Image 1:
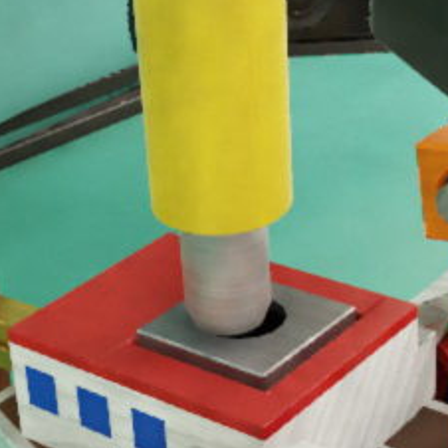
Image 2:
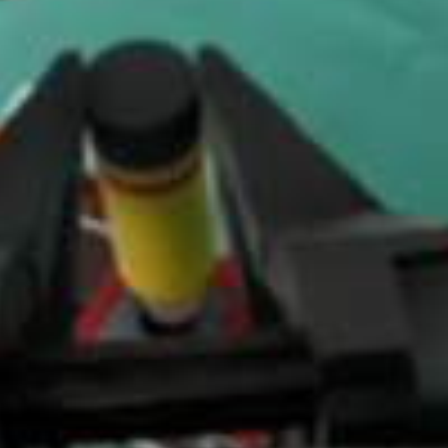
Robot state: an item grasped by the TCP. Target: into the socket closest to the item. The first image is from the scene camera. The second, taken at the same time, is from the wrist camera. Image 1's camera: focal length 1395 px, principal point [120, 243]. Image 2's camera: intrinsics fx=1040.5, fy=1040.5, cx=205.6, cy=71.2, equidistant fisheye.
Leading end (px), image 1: [228, 316]
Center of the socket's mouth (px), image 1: [241, 316]
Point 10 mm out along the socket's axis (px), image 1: [238, 262]
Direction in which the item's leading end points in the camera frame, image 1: [0.09, 0.87, 0.48]
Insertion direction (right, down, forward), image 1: [0.09, 0.89, 0.44]
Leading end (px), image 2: [173, 303]
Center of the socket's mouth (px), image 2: [167, 315]
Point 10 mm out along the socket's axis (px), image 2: [164, 297]
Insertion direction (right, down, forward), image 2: [0.04, 0.63, 0.77]
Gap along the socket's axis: 1 mm
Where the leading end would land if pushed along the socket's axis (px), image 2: [173, 306]
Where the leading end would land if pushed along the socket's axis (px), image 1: [229, 323]

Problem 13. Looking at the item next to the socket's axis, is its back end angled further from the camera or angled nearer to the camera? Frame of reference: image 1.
Nearer

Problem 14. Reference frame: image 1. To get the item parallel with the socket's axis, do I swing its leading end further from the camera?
No

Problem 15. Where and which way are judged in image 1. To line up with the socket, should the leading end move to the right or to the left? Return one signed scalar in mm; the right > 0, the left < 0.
2

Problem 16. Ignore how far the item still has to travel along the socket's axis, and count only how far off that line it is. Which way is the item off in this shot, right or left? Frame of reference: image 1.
It's off to the left.

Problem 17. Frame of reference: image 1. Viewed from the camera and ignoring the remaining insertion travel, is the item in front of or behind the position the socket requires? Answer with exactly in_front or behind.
in_front
